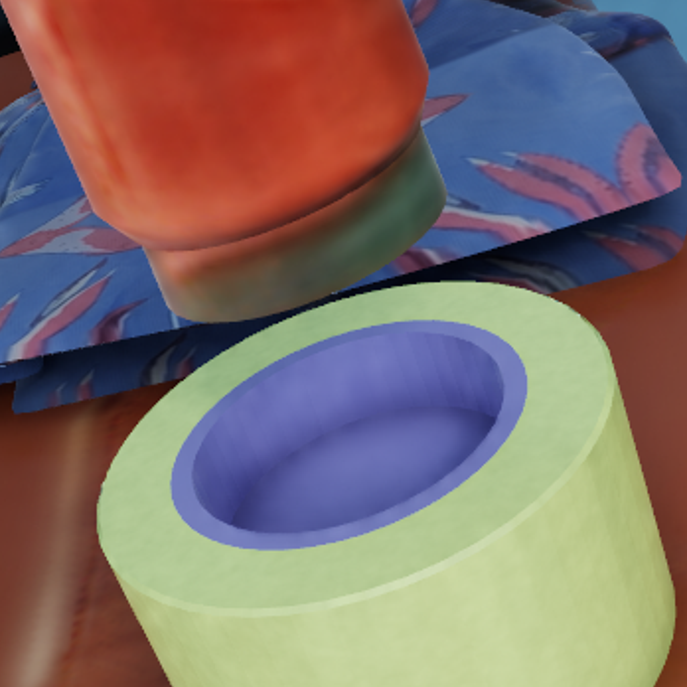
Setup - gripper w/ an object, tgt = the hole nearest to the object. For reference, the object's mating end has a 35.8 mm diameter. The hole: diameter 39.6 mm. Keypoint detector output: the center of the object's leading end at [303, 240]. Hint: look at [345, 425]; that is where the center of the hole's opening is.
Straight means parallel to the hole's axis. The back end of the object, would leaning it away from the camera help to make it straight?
No
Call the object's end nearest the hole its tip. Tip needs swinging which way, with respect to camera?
Away from the camera.
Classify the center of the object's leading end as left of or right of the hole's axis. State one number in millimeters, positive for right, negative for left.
+3.1
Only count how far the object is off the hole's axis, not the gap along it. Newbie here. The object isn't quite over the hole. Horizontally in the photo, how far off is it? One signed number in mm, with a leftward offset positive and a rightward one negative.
-3.1 mm
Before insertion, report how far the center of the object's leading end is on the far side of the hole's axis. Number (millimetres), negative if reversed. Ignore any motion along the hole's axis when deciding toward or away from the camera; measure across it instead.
-10.9
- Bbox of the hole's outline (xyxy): [191, 332, 504, 533]
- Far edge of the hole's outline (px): [317, 351]
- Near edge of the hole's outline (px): [378, 515]
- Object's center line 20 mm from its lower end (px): [230, 65]
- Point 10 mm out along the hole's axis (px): [318, 357]
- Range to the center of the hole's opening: 18.4 cm
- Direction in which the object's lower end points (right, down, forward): [0.36, 0.82, 0.45]
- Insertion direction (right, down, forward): [0.32, 0.81, 0.50]
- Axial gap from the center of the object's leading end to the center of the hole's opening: 29.7 mm
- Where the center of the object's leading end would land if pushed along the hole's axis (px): [387, 463]
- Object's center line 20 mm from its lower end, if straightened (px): [237, 65]
